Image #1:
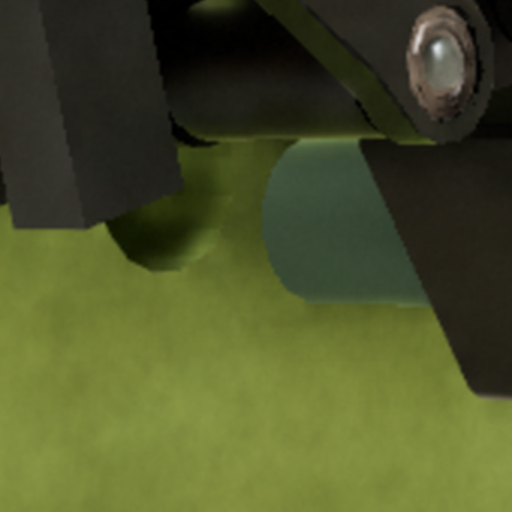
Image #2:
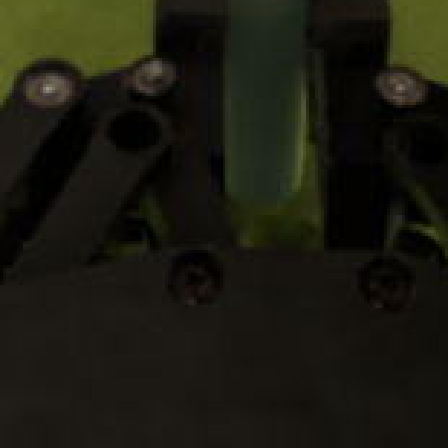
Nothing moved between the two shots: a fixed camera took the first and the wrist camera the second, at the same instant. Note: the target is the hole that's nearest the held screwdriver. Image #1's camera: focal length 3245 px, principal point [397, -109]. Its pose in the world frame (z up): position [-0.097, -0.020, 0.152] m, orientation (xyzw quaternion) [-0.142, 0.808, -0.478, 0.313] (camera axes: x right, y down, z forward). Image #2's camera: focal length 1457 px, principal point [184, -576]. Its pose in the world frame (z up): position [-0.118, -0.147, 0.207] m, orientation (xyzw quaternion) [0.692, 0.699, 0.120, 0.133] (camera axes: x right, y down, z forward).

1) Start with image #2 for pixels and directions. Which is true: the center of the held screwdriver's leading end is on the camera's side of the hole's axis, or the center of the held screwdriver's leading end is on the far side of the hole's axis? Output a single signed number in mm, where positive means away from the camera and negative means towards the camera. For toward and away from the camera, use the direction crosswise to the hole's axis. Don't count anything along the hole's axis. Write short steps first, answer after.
Image #2: leading end at [260, 178], hole at [284, 254]
Image #1: leading end at [305, 219], hole at [166, 175]
Let g be the gap along the axis, d the offset away from image #2's camera, and s the offset to the right in image #2
s ≈ -3.2 mm
In image #2 it looks 7.9 mm out along the axis: 0.64 g + 0.77 d + 0.01 s = 7.9
In image #1 it looks 2.8 mm across the axis (down is positive): 0.87 d + 0.49 s = 2.8
Solving: g = 6.4 mm, d = 5.0 mm
Answer: +5.0
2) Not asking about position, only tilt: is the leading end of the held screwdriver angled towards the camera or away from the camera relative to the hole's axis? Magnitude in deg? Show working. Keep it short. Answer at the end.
Leading end at [260, 178]
20 mm back along its center line: [265, 51]
If it were straight, that would be at [264, 51]
The difference has a component of 0.1 px towards the camera
At about 6.33 px/mm, that's 0.1 / 6.33 = 0.0 mm
Its back end leans asin(0.0 / 20) = 0° that way
Answer: 0°
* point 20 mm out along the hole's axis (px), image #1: [423, 170]
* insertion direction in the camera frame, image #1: [-0.76, 0.07, 0.64]
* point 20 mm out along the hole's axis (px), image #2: [289, 128]
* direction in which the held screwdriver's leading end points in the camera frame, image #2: [-0.01, 0.94, 0.35]
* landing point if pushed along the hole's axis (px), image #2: [259, 217]
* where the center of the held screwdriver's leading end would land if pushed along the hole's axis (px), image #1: [227, 219]
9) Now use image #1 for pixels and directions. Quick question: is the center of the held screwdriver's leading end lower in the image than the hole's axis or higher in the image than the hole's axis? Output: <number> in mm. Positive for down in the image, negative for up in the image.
+2.7
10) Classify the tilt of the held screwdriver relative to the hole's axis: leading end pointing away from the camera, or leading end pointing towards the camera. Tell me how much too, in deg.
0°
